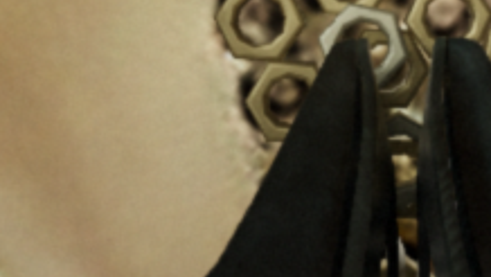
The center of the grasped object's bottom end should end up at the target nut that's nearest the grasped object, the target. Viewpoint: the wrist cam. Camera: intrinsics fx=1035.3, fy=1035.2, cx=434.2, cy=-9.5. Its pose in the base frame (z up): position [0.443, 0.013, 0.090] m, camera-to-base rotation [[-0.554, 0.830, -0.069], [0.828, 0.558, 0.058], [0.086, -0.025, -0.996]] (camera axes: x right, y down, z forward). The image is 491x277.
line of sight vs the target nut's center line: 9.4°
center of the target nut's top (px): (400, 179)

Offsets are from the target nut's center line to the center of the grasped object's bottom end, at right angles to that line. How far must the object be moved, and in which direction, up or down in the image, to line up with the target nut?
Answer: 2.6 mm down

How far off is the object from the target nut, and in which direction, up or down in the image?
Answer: 2.6 mm up
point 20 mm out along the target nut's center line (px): (414, 218)
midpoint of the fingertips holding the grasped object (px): (397, 96)

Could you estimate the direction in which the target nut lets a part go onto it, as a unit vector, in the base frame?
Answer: [0.00, 0.00, -1.00]

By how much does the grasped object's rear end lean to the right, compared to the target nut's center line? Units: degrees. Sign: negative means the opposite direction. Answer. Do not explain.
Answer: -3.0

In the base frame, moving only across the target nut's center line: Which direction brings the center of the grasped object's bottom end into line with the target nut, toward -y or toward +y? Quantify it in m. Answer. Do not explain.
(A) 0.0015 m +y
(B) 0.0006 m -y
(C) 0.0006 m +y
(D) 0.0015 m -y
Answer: A

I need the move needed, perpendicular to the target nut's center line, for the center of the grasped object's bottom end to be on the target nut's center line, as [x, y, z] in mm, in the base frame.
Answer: [2.1, 1.5, 0.0]
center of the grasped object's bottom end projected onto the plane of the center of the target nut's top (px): (399, 153)
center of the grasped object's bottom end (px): (400, 156)

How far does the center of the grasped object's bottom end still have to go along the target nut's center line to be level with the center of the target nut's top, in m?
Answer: Unclear when looking along the axis: probably 0.0000 to 0.0070 m. A look from the side would settle it.
